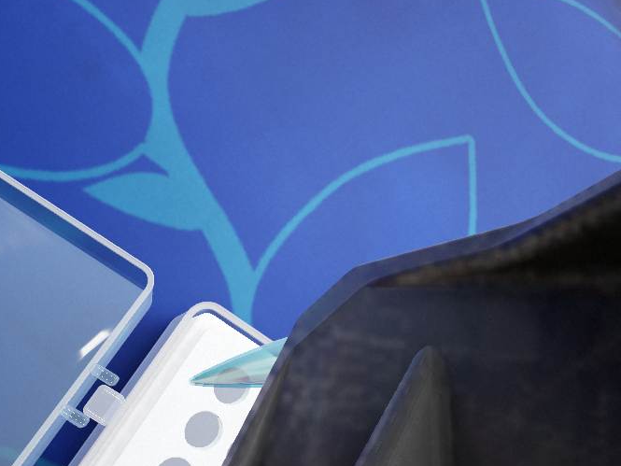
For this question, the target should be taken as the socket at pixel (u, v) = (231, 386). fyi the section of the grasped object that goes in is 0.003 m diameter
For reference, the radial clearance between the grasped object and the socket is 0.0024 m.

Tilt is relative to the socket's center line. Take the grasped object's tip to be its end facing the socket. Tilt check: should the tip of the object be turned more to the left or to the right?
right
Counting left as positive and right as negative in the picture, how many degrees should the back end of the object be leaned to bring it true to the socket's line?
11°
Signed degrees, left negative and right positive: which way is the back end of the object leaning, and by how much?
+11°
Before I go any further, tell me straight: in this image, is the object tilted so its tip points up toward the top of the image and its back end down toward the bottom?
No
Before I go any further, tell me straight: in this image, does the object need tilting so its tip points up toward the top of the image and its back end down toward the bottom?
Yes
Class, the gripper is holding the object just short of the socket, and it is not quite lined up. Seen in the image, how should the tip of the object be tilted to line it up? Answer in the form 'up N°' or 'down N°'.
up 7°
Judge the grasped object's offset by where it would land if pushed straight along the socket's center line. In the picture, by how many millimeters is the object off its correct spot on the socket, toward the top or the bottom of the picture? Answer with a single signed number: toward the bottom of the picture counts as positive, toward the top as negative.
-1.8 mm
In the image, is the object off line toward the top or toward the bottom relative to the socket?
Toward the top
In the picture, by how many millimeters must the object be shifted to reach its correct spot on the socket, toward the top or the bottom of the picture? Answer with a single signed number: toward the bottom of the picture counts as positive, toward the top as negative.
+1.8 mm
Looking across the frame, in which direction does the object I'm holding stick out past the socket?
To the left.
